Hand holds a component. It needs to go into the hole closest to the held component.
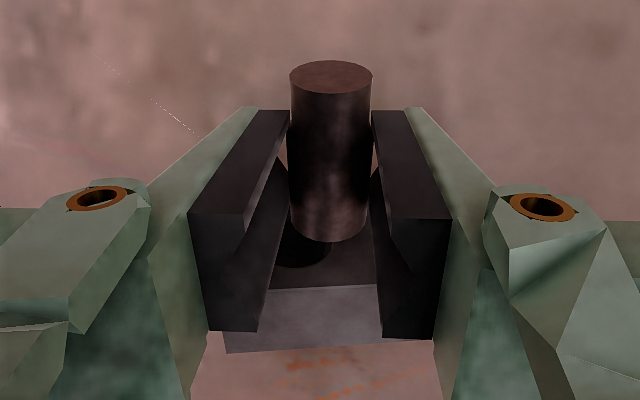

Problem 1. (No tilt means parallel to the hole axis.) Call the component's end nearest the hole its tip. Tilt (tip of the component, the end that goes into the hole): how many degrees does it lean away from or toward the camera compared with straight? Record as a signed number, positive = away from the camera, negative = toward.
-3°
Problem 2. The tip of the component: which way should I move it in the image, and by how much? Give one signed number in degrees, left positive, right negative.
4°
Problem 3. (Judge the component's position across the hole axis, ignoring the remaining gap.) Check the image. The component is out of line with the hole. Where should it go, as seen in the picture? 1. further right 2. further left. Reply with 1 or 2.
2
